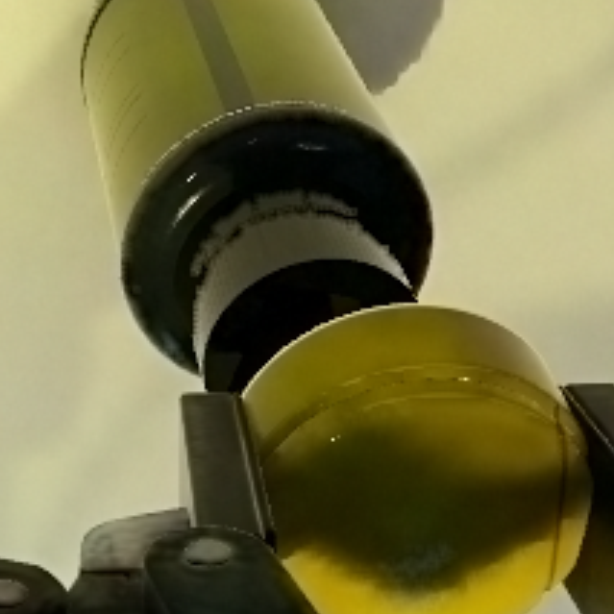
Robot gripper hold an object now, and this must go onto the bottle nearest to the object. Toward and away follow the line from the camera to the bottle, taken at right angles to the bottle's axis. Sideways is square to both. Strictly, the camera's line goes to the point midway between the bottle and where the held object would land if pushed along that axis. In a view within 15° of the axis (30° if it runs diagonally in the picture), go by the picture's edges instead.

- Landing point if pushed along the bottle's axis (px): (330, 295)

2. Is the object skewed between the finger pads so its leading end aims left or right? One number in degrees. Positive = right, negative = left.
-1
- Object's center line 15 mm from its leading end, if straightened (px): (426, 524)
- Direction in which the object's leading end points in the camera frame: [-0.03, -0.64, 0.77]
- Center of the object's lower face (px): (391, 441)

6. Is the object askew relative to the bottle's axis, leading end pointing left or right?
Right

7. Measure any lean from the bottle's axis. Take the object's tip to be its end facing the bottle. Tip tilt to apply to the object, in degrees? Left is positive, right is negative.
+4°

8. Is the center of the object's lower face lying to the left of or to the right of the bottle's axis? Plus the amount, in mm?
Right, 5.1 mm

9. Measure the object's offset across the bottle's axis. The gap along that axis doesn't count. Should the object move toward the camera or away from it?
away
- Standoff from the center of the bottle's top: 33.0 mm
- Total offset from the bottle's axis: 10.3 mm
